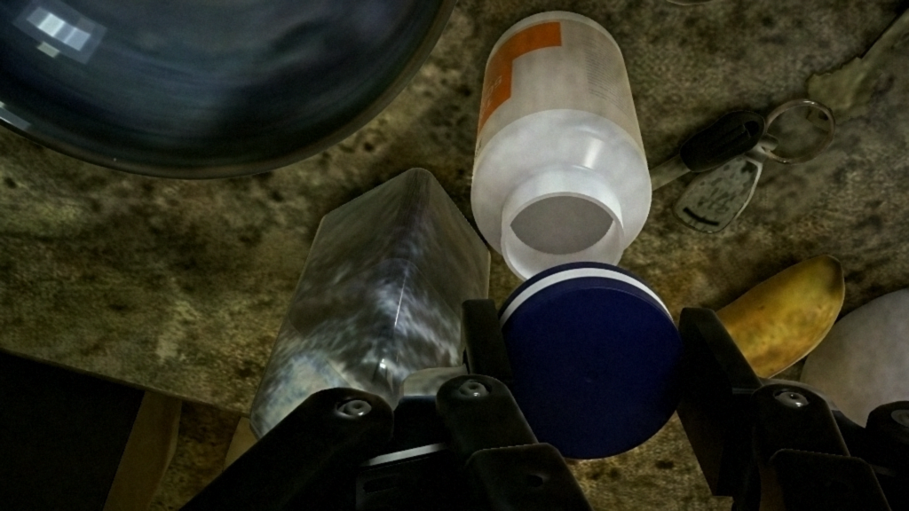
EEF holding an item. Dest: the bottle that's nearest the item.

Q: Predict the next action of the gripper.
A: Swing the item's tail end 7 degrees left and 17 degrees away from the camera, pivoting on its leading end. Shift the item 2.9 mm left. Then push it straight on.
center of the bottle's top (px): (562, 244)
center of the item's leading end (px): (580, 348)
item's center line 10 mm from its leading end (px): (588, 369)
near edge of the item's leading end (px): (572, 261)
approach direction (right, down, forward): [0.08, -0.59, 0.80]
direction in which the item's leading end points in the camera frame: [0.00, -0.32, 0.95]
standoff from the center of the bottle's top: 40.0 mm
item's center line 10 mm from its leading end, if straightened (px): (583, 381)
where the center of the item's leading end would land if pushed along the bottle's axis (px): (573, 241)
